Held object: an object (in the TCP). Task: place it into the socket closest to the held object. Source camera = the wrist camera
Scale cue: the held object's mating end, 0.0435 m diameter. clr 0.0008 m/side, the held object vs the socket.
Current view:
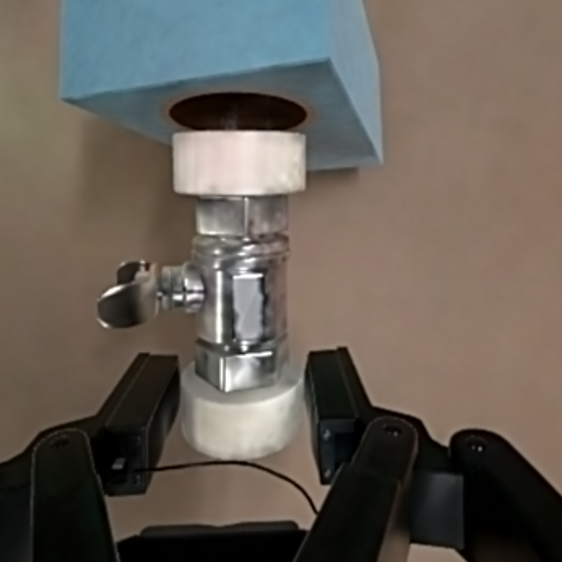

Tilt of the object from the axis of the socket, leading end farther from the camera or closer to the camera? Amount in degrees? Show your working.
If it were straight, the object would be seen about 74° from end-on
It's seen about 87° from end-on
Its rear end leans 87 - 74 = 13° farther from the camera, so its leading end points closer to the camera
Answer: Closer, 13°

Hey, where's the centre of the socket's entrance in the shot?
(239, 117)

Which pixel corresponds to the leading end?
(240, 135)

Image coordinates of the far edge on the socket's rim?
(239, 135)

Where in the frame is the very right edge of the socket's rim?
(306, 118)

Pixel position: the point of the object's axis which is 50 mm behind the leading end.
(242, 280)

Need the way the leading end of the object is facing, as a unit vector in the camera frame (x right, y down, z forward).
[0.00, -0.99, -0.12]

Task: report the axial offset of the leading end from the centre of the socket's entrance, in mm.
5.6 mm

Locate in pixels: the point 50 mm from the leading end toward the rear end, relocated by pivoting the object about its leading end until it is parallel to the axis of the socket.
(242, 286)

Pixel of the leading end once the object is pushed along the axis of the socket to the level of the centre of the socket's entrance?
(240, 118)

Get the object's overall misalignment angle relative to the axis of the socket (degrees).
12°
